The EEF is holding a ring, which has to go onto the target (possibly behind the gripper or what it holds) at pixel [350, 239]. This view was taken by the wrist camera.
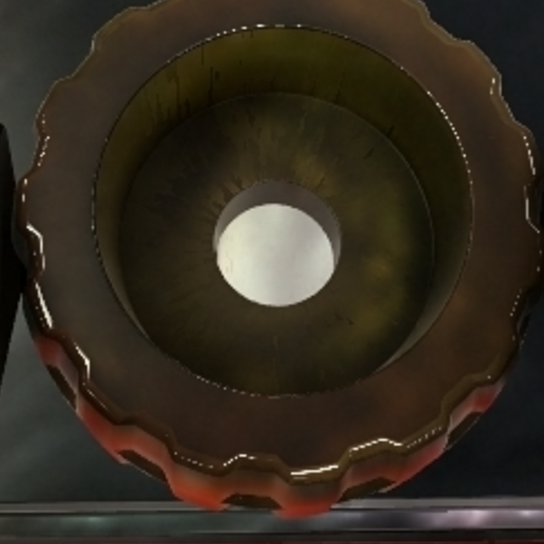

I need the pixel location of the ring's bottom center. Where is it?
(274, 264)
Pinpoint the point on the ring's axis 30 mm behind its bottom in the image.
(282, 205)
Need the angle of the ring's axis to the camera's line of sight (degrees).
12°
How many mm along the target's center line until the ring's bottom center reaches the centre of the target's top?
Can't tell exactly when looking along the axis: roughly 0 to 16 mm. A look from the side would settle it.
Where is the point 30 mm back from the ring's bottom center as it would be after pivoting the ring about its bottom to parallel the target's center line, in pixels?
(276, 230)
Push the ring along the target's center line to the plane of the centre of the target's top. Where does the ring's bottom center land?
(273, 271)
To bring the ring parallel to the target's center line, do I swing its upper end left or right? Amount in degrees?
Left, 1°
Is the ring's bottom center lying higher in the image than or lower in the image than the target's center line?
Lower
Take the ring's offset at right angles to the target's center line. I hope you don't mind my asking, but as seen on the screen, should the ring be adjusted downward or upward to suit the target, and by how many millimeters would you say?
Upward, 4.2 mm
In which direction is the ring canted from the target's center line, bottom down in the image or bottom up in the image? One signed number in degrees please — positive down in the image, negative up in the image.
5
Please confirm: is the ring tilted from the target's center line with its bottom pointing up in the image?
No
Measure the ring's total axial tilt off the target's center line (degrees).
6°
